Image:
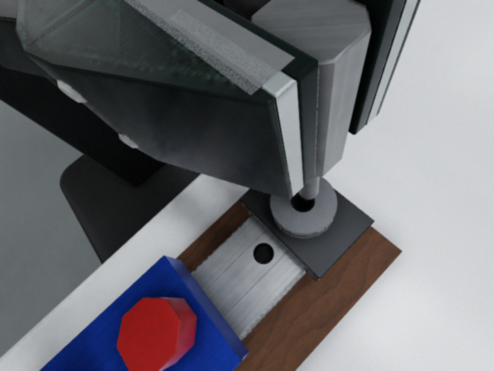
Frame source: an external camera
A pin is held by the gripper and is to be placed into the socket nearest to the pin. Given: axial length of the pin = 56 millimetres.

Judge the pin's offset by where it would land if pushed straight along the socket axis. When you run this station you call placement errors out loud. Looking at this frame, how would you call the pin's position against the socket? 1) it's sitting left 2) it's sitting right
2
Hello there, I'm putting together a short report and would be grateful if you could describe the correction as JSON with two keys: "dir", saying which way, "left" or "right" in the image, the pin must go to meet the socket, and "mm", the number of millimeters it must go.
{"dir": "left", "mm": 1.7}
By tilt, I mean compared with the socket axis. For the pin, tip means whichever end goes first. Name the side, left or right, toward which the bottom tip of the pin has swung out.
right
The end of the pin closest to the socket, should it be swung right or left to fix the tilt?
It should be swung left.
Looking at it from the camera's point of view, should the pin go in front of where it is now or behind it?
behind
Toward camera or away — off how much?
1.2 mm toward the camera.
